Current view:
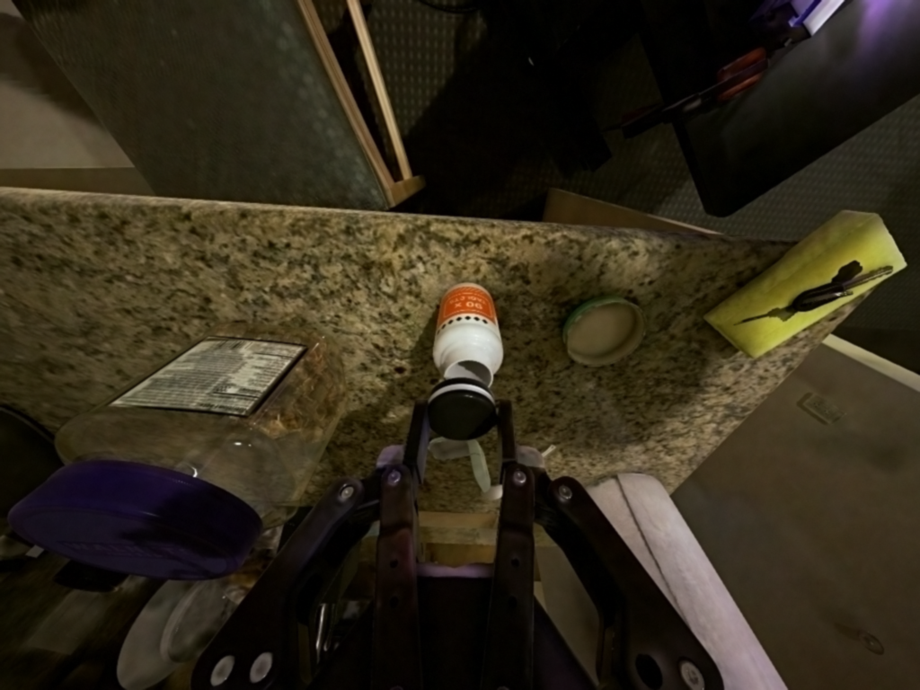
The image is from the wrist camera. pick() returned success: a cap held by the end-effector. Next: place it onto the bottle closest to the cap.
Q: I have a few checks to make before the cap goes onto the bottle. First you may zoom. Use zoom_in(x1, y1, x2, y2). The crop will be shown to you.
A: zoom_in(390, 330, 500, 440)
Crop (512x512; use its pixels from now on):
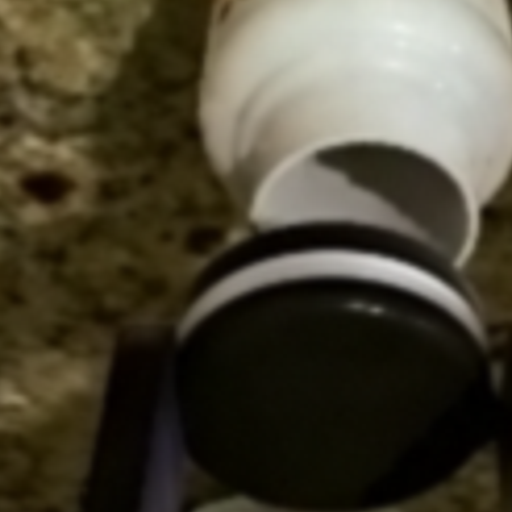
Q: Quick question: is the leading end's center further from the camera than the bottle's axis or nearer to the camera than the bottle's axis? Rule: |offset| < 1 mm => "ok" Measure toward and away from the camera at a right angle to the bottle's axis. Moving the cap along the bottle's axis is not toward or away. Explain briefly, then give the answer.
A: Leading end at (330, 333), bottle at (364, 225)
Gap along the axis ≈ 15.2 mm
Pushed straight on, it lands at (331, 253)
Its miss has a component of 28.1 px further from the camera
Scale that way ≈ 5.36 px/mm
Offset = 28.1 / 5.36 = 5.2 mm
So: further
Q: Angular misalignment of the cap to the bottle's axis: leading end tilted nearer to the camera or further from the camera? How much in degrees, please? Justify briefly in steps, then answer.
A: Leading end at (330, 333)
10 mm back along its center line: (330, 393)
If it were straight, that would be at (329, 393)
The difference has a component of 0.8 px further from the camera
At about 5.46 px/mm, that's 0.8 / 5.46 = 0.1 mm
Its rear end leans asin(0.1 / 10) = 1° that way, so its leading end points nearer to the camera
So: 1° nearer
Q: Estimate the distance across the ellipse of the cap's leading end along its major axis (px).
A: 308
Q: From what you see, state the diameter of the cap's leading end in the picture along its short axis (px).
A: 213
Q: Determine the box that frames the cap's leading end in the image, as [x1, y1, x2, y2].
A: [176, 219, 484, 432]
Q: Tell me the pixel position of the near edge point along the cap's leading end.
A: (328, 218)
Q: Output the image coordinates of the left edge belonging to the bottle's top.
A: (249, 225)
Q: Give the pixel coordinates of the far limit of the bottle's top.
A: (364, 307)
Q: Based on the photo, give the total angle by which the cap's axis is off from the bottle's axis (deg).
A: 1
